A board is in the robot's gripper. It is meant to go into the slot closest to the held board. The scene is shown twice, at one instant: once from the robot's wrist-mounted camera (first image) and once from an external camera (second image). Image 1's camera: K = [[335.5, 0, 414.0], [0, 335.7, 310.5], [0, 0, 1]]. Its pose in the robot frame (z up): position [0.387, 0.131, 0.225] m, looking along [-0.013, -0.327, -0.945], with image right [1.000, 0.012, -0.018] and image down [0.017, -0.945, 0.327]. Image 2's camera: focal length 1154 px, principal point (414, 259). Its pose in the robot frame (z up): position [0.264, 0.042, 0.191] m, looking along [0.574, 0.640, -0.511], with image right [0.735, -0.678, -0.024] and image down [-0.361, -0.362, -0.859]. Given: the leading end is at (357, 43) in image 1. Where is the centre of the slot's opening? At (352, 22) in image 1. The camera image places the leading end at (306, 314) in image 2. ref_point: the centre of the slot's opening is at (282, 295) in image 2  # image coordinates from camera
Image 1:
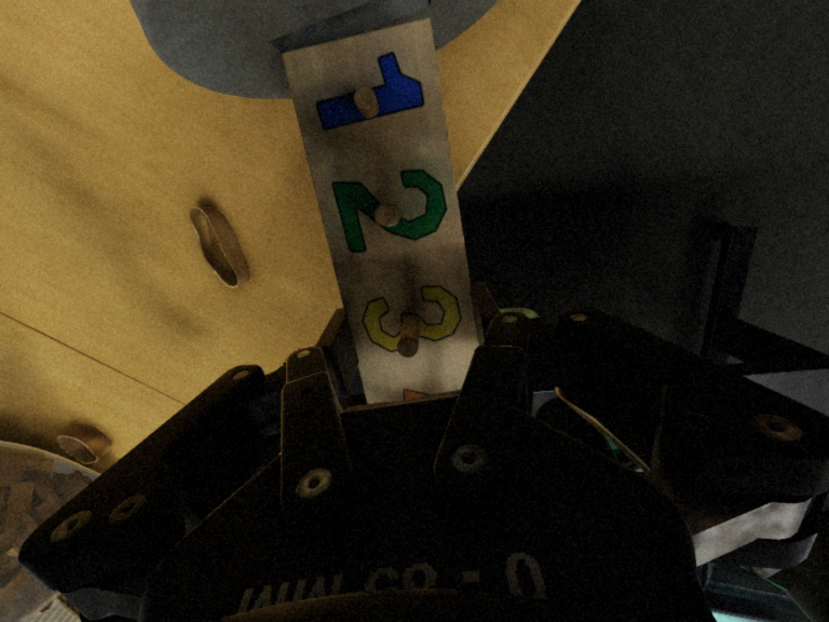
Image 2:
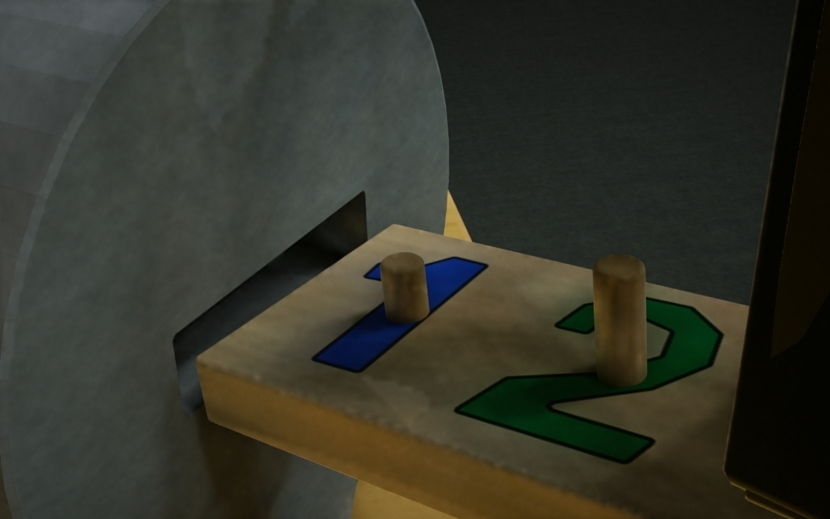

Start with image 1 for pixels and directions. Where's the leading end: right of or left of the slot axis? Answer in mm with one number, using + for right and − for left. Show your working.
Leading end at (357, 43), slot at (352, 22)
Gap along the axis ≈ 5.5 mm
Pushed straight in, it lands at (352, 26)
Its miss has a component of 1.6 px left
Scale that way ≈ 2.83 px/mm
Offset = 1.6 / 2.83 = 0.6 mm
Answer: -0.6
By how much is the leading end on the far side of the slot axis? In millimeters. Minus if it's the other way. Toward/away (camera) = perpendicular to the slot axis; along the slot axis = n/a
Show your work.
Image 1: leading end at (357, 43), slot at (352, 22)
Image 2: leading end at (306, 314), slot at (282, 295)
Let g be the gap along the axis, d the offset away from image 1's camera, and s the offset to the right in image 1
s ≈ -0.6 mm
In image 1 it looks 5.9 mm out along the axis: 0.92 g + 0.39 d = 5.9
In image 2 it looks 2.0 mm across the axis (down is positive): 0.81 d - 0.59 s = 2.0
Solving: g = 5.6 mm, d = 2.0 mm
Answer: 2.0
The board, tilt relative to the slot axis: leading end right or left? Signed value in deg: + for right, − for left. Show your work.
Leading end at (357, 43)
50 mm back along its center line: (385, 187)
If it were straight, that would be at (399, 184)
The difference has a component of 13.2 px left
At about 2.48 px/mm, that's 13.2 / 2.48 = 5.3 mm
Its tail end leans asin(5.3 / 50) = 6° that way, so its leading end points right
Answer: 6
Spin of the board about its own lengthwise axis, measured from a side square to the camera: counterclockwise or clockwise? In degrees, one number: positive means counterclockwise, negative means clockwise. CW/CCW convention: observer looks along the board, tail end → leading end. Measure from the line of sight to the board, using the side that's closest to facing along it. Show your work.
Across its leading end, its midline runs from (287, 60) to (430, 26)
Square to the camera, that would run from (285, 57) to (429, 30)
So it's rolled about 5° counterclockwise
Answer: 5
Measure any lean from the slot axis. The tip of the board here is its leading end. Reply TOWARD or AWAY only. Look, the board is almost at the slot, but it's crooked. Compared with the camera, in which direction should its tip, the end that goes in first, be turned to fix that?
TOWARD
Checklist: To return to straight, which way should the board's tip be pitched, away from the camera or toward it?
The tip should be pitched 5° toward the camera.
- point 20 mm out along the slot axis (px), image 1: (371, 85)
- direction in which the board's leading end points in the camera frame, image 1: [-0.19, -0.96, -0.23]
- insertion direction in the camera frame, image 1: [-0.29, -0.91, -0.31]
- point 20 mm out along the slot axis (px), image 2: (377, 324)
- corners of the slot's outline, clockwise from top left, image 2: (171, 336), (365, 188), (368, 262), (184, 420)
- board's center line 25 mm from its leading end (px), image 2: (420, 348)
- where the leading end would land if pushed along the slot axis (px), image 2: (281, 306)
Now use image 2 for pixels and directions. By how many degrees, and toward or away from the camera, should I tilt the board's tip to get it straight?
8 degrees, toward the camera.
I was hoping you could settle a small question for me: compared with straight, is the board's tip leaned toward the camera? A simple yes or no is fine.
No
